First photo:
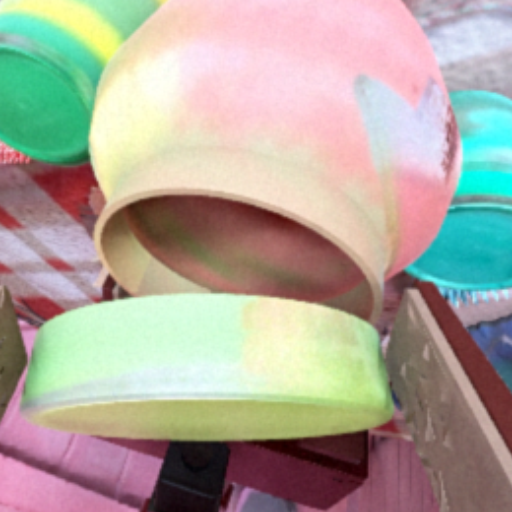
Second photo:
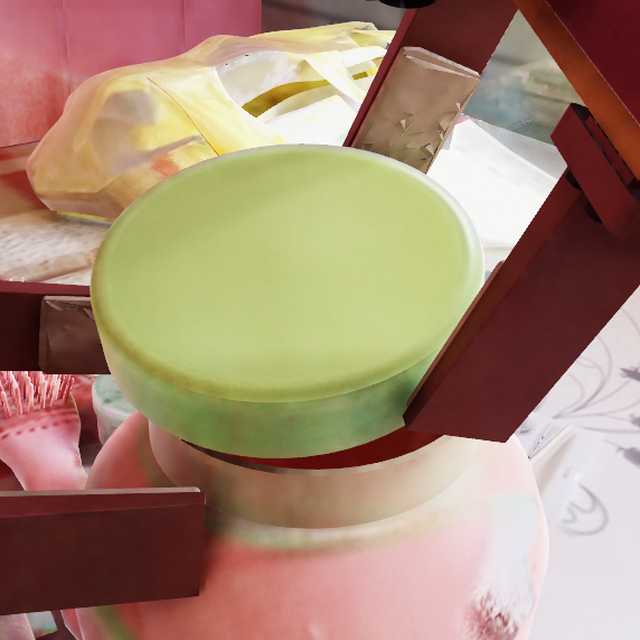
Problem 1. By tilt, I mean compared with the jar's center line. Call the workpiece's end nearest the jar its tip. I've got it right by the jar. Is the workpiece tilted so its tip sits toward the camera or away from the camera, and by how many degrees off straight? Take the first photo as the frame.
Tip toward the camera, 4.8°
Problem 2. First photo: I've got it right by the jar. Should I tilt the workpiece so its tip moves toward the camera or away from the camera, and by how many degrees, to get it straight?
Tip away from the camera, 4.8°
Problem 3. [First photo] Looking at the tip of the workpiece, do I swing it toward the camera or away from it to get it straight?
Away
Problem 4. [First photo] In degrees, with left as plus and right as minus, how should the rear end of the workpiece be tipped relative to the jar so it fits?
+15.6°
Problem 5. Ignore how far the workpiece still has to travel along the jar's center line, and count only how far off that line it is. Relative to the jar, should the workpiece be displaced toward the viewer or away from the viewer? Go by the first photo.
Toward the viewer
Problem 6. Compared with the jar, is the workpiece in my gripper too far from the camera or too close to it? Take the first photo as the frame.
It's too far from the camera.
